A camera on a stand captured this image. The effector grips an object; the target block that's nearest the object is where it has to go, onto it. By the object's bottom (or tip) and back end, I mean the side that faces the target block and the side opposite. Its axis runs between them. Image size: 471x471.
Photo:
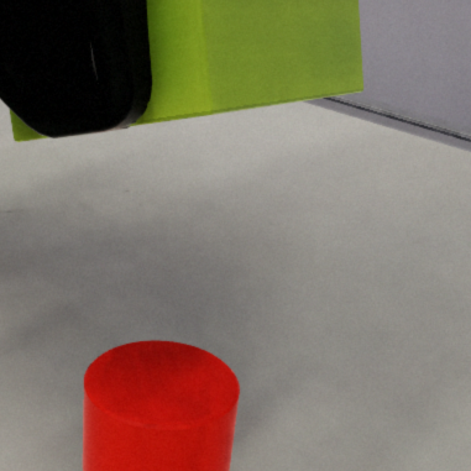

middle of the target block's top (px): [161, 380]
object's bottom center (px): [206, 114]
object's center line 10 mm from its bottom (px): [198, 34]
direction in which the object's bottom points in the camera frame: [0.14, 0.96, 0.24]
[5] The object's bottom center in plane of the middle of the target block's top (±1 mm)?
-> no
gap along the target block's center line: 43 mm
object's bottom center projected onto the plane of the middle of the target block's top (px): [183, 387]
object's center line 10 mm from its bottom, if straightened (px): [213, 35]
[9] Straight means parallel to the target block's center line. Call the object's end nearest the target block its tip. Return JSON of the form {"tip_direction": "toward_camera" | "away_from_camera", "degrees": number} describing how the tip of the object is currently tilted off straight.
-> {"tip_direction": "toward_camera", "degrees": 18}
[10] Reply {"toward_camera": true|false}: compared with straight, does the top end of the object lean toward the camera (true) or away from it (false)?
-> {"toward_camera": false}
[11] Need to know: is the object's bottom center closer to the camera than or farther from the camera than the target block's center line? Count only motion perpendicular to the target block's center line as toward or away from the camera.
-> closer
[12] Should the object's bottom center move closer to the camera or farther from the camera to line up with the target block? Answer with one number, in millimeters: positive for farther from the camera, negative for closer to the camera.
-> +2
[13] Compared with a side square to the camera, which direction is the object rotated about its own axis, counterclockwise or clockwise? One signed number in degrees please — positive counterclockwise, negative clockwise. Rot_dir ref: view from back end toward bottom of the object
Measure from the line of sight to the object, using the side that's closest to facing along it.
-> -26
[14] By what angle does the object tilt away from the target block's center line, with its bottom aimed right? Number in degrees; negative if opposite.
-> +11
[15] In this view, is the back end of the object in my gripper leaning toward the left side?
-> Yes
